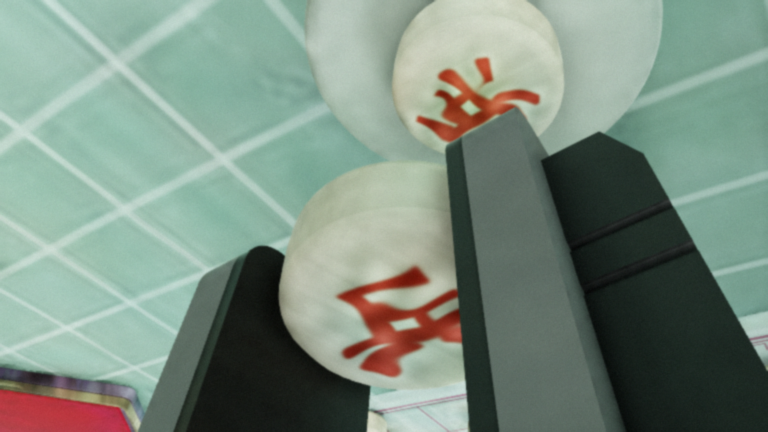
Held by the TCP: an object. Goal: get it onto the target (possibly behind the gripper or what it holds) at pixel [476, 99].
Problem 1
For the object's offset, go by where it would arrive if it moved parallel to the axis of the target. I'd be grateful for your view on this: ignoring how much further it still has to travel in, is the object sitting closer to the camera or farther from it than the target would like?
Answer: closer
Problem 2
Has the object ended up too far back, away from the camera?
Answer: No
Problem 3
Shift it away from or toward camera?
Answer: Away
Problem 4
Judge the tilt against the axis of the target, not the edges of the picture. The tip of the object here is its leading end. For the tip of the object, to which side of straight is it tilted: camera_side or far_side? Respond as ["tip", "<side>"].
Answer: ["tip", "far_side"]
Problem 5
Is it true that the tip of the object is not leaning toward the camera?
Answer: Yes
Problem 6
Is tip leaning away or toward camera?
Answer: away
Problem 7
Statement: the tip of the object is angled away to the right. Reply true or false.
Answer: false
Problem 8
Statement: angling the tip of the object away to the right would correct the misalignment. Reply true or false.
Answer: true
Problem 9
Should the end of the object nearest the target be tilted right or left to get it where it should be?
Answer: right
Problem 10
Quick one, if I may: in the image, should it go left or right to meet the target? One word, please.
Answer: right
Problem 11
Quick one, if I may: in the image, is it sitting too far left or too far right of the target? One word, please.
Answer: left
